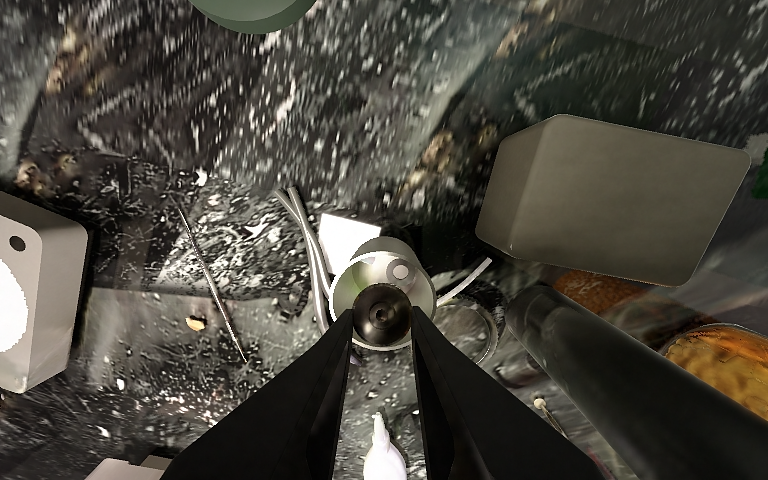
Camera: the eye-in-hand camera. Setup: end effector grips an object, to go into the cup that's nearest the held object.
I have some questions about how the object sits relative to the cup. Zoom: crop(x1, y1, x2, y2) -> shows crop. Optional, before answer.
crop(260, 210, 460, 410)
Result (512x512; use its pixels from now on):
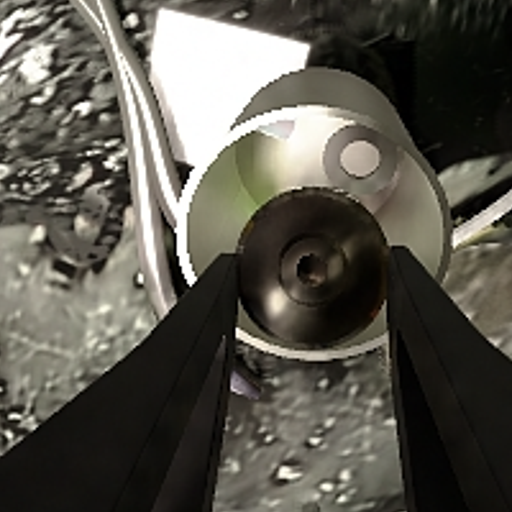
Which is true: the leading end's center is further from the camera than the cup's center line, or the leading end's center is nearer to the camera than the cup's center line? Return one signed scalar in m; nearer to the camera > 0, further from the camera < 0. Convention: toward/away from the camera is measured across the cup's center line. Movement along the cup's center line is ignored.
-0.0005
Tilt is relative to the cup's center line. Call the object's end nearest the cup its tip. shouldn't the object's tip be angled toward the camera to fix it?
yes
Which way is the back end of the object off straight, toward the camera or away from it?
Toward the camera, by 19°.
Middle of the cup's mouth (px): (313, 239)
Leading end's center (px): (312, 263)
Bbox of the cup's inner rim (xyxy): [186, 115, 443, 352]
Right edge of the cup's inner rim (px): (443, 247)
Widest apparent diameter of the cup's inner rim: 258 px
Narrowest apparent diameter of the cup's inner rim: 235 px
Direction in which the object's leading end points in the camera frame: [0.00, 0.12, 0.99]
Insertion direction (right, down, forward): [0.02, -0.22, 0.98]
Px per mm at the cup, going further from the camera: 4.2
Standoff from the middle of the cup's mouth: 0.0088 m
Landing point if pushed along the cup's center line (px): (313, 241)
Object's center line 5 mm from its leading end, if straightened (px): (311, 276)
